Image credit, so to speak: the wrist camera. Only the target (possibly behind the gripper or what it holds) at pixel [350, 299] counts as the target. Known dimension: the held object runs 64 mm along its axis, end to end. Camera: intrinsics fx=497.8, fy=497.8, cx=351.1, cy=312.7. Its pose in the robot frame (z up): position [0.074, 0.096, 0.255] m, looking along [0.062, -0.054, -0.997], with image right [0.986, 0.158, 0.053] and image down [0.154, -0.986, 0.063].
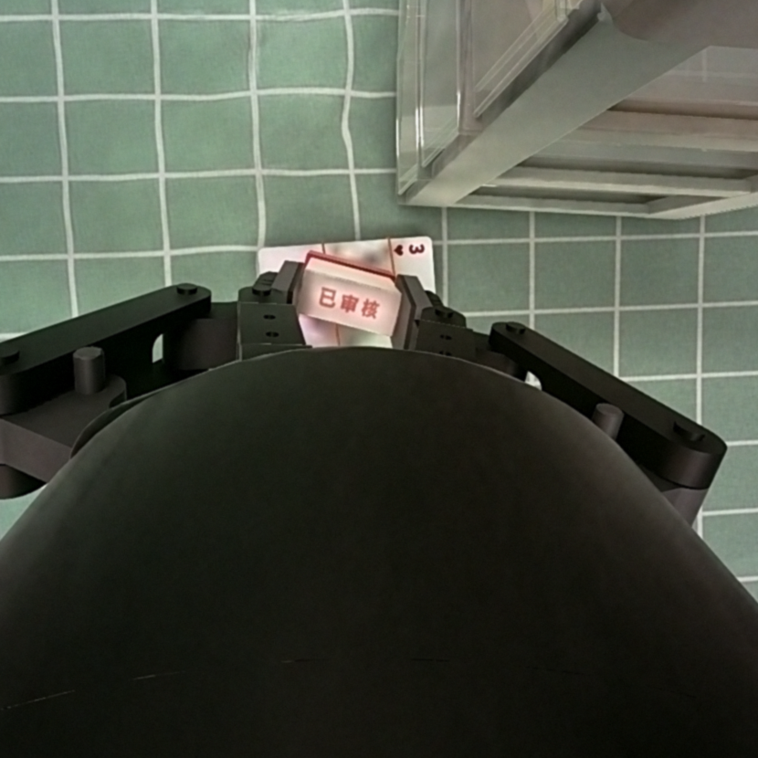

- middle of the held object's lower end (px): [345, 279]
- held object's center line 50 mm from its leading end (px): [348, 296]
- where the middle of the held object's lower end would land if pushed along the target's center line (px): [343, 279]

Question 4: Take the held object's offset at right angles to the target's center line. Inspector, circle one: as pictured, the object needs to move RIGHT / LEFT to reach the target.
Right

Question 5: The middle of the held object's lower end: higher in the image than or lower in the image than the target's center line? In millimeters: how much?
higher, 9.7 mm

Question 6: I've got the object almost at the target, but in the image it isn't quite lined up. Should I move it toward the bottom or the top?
bottom

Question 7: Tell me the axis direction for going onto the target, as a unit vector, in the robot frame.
[0.00, 0.00, -1.00]

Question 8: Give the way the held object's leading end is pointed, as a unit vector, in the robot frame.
[0.00, 0.13, -0.99]

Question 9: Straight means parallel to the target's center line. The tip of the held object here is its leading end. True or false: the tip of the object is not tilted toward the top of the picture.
False

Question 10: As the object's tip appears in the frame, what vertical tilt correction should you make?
Tip tilted down

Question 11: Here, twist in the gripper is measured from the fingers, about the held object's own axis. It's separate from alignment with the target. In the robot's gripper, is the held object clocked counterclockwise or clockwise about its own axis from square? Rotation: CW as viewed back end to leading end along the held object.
clockwise

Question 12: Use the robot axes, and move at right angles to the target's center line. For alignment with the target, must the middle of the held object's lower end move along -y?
yes

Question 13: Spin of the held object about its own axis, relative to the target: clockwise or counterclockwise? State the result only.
clockwise

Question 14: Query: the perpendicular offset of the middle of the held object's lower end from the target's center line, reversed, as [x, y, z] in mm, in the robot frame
[4.4, -9.1, 0.0]

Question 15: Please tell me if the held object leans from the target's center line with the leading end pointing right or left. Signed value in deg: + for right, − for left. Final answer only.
1.2
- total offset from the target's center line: 10.1 mm
